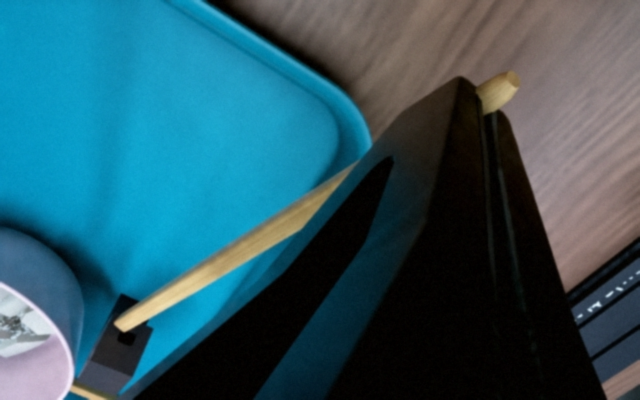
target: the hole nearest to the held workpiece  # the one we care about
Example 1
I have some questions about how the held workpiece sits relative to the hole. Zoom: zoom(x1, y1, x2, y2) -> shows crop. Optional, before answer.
zoom(70, 270, 170, 370)
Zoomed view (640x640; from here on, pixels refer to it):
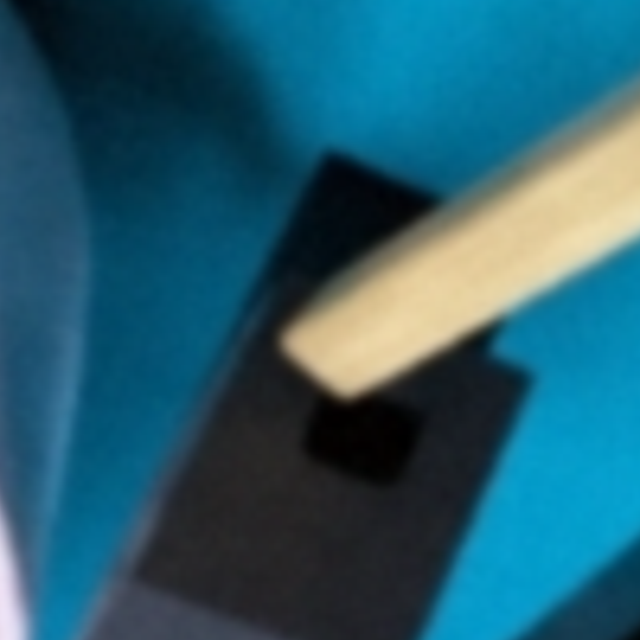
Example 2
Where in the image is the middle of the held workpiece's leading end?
(342, 337)
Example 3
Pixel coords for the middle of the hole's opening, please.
(367, 426)
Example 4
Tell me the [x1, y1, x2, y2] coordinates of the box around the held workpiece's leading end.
[272, 270, 410, 404]
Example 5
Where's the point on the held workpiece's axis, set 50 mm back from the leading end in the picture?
(508, 234)
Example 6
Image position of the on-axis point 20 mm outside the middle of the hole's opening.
(435, 338)
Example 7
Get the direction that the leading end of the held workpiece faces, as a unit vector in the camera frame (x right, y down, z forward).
[-0.50, 0.31, 0.81]
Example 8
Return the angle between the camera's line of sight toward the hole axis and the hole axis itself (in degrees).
22°
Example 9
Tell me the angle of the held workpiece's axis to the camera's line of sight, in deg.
13°
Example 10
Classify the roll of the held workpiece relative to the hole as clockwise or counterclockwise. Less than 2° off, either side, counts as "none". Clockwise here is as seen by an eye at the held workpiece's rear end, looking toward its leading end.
Clockwise
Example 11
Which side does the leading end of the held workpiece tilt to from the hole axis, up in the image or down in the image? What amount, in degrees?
Up, 12°
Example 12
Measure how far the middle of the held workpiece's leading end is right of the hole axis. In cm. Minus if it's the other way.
-0.39
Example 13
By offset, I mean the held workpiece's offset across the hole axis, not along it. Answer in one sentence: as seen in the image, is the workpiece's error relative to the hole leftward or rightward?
Its error is leftward.
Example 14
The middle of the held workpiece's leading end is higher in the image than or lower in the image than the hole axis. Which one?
Higher
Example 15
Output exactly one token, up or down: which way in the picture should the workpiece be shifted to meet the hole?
down
